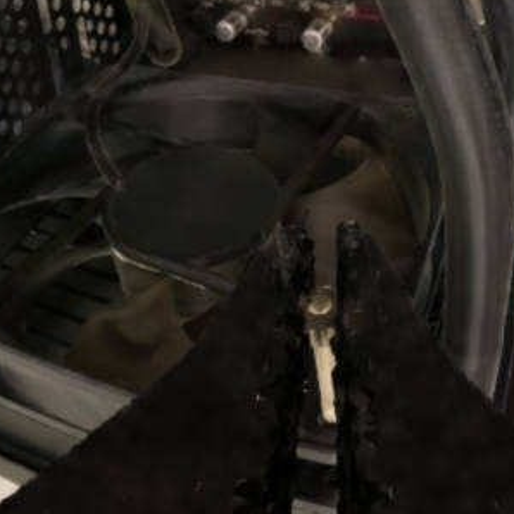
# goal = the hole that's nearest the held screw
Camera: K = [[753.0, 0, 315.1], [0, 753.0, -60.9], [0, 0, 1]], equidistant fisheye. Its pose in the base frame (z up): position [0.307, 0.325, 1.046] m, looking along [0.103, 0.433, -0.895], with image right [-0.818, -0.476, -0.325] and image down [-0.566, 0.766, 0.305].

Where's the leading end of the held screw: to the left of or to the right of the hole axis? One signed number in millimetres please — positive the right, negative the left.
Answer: 0.5

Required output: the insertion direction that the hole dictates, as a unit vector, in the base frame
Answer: [-0.56, 0.83, 0.00]

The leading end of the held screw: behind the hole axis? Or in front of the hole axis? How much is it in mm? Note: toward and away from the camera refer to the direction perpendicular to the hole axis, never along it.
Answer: 0.5 mm in front

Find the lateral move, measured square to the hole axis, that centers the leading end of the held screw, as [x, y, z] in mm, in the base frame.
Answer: [0.5, 0.3, -0.3]

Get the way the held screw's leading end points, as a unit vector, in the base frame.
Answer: [-0.51, 0.84, -0.18]

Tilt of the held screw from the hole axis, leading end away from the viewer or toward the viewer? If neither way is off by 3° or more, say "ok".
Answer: Away

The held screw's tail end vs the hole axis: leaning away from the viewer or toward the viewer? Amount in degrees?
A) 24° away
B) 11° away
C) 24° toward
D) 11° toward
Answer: D

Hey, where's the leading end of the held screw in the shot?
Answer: (333, 414)

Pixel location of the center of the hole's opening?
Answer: (331, 419)

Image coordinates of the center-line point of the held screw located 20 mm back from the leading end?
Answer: (326, 360)

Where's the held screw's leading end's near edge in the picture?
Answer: (334, 423)

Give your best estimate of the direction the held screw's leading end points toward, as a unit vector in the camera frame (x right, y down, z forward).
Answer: [0.07, 0.88, 0.48]

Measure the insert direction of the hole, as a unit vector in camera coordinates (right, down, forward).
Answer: [0.06, 0.95, 0.30]

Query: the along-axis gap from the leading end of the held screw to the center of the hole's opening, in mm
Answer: 2.0

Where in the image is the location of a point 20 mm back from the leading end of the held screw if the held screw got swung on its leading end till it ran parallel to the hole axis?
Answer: (327, 341)

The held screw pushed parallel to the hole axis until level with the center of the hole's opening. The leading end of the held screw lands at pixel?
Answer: (334, 421)
